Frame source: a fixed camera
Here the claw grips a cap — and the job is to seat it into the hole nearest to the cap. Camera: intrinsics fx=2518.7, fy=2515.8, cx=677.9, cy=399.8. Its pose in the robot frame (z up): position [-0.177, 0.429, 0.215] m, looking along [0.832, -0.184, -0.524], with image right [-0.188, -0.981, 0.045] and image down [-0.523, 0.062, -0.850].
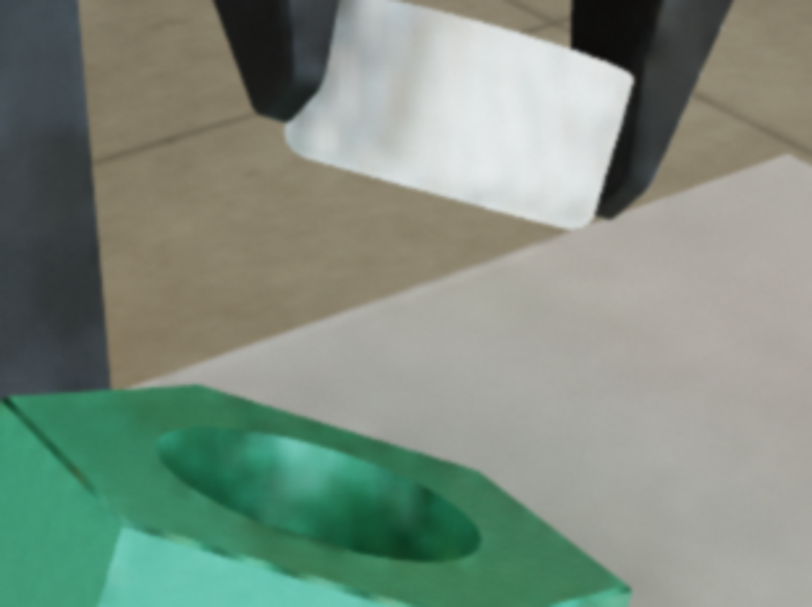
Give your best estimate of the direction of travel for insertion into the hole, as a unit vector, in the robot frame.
[-0.27, 0.34, -0.90]
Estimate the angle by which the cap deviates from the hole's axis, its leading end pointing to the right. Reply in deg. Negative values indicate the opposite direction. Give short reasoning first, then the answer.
Leading end at [437, 193]
10 mm back along its center line: [459, 111]
If it were straight, that would be at [463, 113]
The difference has a component of 4.3 px to the left
At about 8.56 px/mm, that's 4.3 / 8.56 = 0.5 mm
Its rear end leans asin(0.5 / 10) = 3° that way, so its leading end points to the right
=> 3
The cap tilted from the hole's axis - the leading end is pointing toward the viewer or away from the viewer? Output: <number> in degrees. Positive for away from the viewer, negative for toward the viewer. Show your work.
If it were straight, the cap would be seen about 82° from end-on
It's seen about 90° from end-on
Its rear end leans 90 - 82 = 8° away from the viewer, so its leading end points toward the viewer
=> -8
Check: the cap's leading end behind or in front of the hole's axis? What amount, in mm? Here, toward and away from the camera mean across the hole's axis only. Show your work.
Leading end at [437, 193], hole at [323, 492]
Gap along the axis ≈ 36.7 mm
Pushed straight in, it lands at [345, 480]
Its miss has a component of 18.5 px away from the viewer
Scale that way ≈ 2.2 px/mm
Offset = 18.5 / 2.2 = 8.4 mm
=> Behind, 8.4 mm
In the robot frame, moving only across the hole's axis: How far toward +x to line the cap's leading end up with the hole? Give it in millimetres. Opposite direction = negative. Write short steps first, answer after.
Move to the right ≈ -2.0 mm, along [-0.24, -0.93, -0.28]
Move away from the viewer ≈ -8.4 mm, along [0.93, -0.14, -0.33]
x: -2.0 × -0.24 + -8.4 × 0.93 = -7.3 mm
=> -7.3
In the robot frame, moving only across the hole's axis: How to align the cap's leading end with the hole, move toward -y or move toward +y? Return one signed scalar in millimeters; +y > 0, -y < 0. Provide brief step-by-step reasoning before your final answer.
Move to the right ≈ -2.0 mm, along [-0.24, -0.93, -0.28]
Move away from the viewer ≈ -8.4 mm, along [0.93, -0.14, -0.33]
y: -2.0 × -0.93 + -8.4 × -0.14 = 3.0 mm
=> 3.0
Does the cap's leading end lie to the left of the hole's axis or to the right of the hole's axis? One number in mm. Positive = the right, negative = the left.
2.0
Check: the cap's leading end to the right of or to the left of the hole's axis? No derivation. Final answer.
Right
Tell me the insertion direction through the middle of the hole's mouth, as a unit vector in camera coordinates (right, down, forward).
[-0.32, 0.93, 0.19]
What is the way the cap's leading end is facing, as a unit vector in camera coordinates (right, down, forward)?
[-0.26, 0.96, 0.05]
